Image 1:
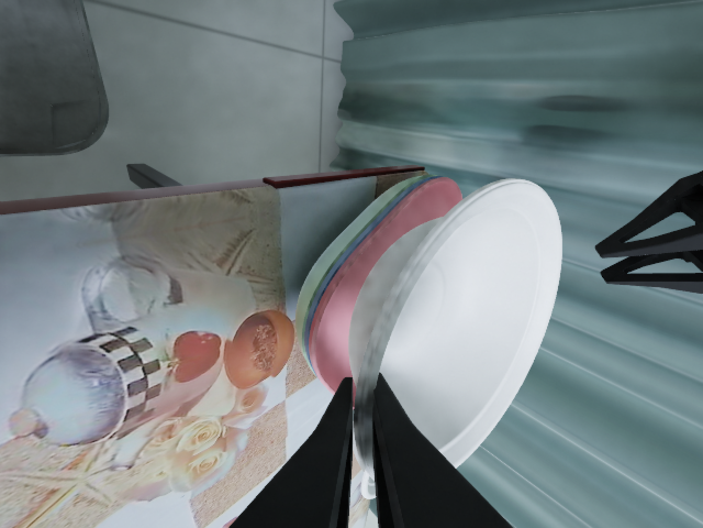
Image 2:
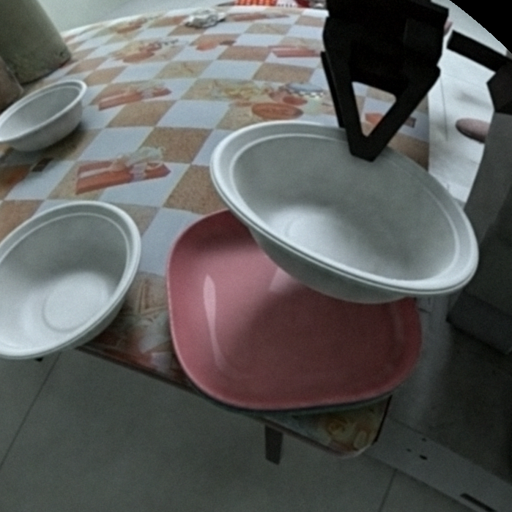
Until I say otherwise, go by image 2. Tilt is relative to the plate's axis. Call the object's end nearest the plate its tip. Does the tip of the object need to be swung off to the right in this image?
Yes.
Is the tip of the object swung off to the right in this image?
No.
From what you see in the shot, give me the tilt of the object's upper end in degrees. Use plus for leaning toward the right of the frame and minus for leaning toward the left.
10°
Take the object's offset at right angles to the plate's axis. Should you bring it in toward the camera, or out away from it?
In toward the camera
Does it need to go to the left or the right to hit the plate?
left
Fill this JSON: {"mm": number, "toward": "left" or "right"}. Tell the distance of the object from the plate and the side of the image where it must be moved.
{"mm": 23.1, "toward": "left"}
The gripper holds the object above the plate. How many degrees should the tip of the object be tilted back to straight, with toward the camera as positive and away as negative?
-7°
